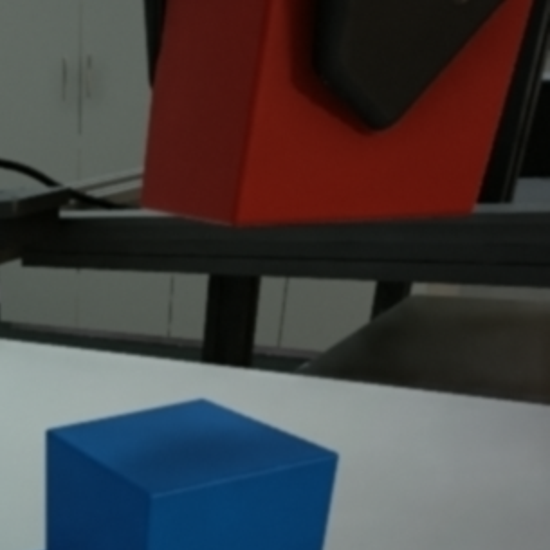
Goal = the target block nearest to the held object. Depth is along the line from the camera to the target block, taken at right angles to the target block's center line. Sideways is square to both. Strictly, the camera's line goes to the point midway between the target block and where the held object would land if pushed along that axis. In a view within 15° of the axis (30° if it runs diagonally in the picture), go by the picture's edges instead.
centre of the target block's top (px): [180, 438]
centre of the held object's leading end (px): [286, 212]
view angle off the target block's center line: 69°
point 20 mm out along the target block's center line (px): [190, 302]
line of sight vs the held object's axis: 85°
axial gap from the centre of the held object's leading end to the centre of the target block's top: 30 mm

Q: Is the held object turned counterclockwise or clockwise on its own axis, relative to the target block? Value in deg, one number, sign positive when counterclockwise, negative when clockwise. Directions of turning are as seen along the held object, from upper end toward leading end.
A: -11

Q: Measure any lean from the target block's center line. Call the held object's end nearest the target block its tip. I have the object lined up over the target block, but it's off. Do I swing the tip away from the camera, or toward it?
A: Away from the camera.

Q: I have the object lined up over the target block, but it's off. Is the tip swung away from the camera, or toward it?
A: Toward the camera.

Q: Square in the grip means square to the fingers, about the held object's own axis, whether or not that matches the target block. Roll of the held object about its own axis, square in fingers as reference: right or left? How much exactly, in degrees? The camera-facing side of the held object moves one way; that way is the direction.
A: 10° left

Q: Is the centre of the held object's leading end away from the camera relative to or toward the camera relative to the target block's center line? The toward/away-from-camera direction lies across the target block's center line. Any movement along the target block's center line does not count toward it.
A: away

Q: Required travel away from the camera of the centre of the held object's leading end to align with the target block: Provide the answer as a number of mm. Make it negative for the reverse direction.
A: -6

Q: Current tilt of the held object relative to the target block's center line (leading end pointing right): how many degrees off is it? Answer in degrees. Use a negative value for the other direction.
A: -3

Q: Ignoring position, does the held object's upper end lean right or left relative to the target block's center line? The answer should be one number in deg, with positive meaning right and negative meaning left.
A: 3

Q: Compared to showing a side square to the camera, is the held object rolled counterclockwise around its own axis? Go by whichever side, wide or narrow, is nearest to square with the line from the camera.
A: yes
